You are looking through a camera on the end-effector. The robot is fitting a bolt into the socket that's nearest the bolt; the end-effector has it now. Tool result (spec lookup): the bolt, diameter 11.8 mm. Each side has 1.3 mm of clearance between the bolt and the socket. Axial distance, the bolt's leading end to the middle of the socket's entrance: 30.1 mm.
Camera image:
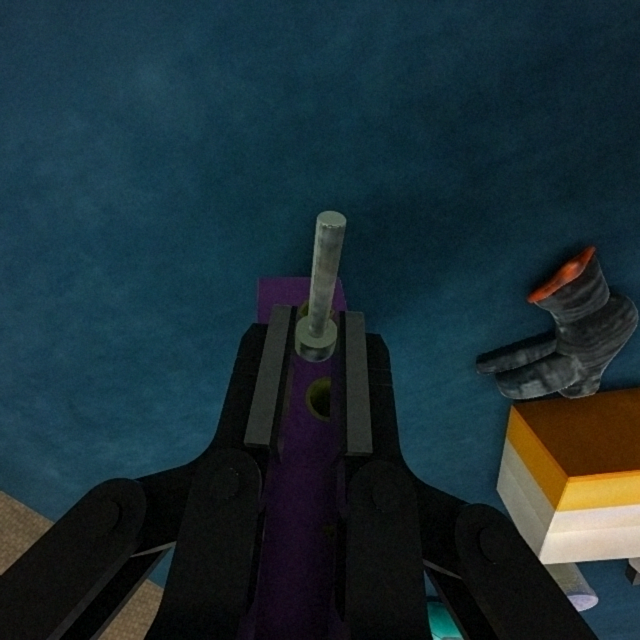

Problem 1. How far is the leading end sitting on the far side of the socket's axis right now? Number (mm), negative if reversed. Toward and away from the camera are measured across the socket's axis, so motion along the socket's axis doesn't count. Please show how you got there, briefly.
Leading end at (314, 345), socket at (329, 398)
Gap along the axis ≈ 30.1 mm
Pushed straight in, it lands at (308, 391)
Its miss has a component of 2.3 px away from the camera
Scale that way ≈ 2.47 px/mm
Offset = 2.3 / 2.47 = 0.9 mm
=> +0.9
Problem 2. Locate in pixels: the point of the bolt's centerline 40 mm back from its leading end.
(330, 226)
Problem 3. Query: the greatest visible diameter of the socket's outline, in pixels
39 px
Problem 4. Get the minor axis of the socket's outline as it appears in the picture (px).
36 px
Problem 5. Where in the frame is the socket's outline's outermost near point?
(325, 416)
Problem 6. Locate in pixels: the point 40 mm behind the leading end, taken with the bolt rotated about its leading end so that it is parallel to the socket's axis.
(331, 227)
